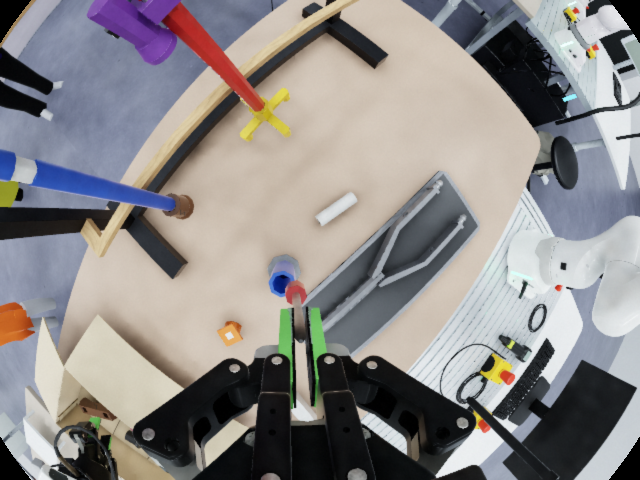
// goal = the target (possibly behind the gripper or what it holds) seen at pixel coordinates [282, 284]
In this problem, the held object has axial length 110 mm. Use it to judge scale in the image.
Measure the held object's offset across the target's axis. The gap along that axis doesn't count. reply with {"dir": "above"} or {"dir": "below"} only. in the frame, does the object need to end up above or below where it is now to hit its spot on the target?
{"dir": "below"}

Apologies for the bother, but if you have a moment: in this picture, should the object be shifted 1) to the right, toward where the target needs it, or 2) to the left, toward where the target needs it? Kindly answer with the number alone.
2

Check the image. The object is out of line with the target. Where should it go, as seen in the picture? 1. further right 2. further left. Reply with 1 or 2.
2

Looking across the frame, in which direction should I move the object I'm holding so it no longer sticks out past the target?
To the left.
